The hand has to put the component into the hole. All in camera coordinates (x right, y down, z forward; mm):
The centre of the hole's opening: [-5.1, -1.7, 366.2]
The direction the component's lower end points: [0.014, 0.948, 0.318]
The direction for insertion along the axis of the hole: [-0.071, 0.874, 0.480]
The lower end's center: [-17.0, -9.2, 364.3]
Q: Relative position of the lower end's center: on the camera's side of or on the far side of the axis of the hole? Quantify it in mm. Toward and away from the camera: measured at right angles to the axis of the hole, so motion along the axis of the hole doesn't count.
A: Far side, 1.9 mm
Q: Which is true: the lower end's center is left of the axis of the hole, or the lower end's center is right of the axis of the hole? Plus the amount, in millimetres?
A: Left, 12.4 mm
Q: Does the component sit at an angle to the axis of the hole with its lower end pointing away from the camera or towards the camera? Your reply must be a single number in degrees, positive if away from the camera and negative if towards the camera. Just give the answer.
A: -10
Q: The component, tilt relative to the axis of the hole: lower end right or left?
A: Right
